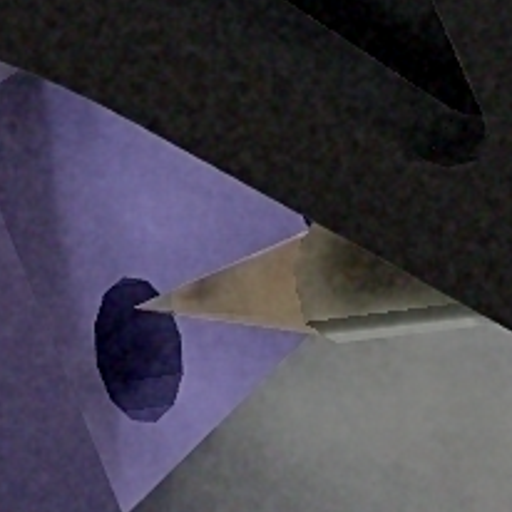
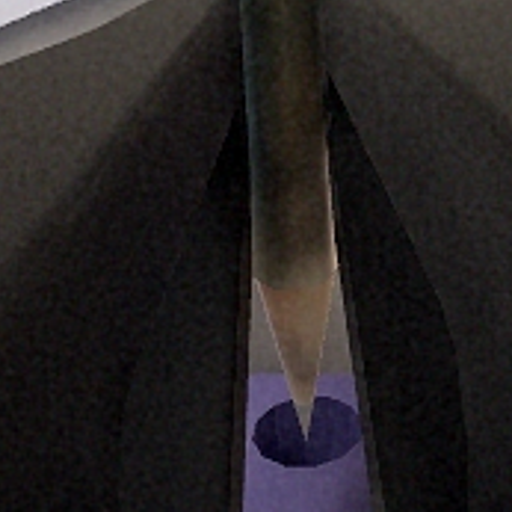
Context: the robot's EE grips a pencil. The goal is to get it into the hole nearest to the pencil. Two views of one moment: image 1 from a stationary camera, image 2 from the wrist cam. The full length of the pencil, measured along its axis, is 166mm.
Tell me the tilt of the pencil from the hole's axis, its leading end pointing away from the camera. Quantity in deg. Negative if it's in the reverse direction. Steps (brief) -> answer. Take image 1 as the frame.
If it were straight, the pencil would be seen about 54° from end-on
It's seen about 54° from end-on
Its back end leans 54 - 54 = 0°
Answer: 0
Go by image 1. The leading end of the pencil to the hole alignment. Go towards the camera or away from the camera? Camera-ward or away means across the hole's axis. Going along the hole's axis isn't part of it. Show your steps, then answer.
Image 1: leading end at (132, 307), hole at (139, 349)
Image 2: leading end at (306, 442), hole at (307, 429)
Let g be the gap along the axis, d the offset away from image 1's camera, and s the offset downward in image 1
s ≈ -3.0 mm
In image 1 it looks 0.0 mm out along the axis: 0.81 g + 0.59 d + 0.01 s = 0.0
In image 2 it looks -0.2 mm across the axis (right is positive): -0.86 d + 0.5 s = -0.2
Solving: g = 1.1 mm, d = -1.5 mm
Answer: Away
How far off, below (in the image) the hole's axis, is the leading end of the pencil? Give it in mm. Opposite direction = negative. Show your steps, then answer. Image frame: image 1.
Leading end at (132, 307), hole at (139, 349)
Gap along the axis ≈ 1.1 mm
Pushed straight in, it lands at (120, 309)
Its miss has a component of 42.5 px up in the image
Scale that way ≈ 14.06 px/mm
Offset = 42.5 / 14.06 = 3.0 mm
Answer: -3.0
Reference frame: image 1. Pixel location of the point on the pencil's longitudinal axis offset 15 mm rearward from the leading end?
(311, 284)
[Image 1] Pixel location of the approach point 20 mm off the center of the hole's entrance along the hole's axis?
(377, 314)
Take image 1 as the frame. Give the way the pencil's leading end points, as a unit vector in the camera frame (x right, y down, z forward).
[-0.86, 0.10, 0.50]
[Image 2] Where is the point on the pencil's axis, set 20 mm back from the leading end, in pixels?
(293, 227)
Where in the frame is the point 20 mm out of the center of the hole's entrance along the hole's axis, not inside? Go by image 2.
(293, 224)
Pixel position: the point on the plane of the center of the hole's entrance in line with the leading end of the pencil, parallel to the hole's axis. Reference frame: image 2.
(307, 453)
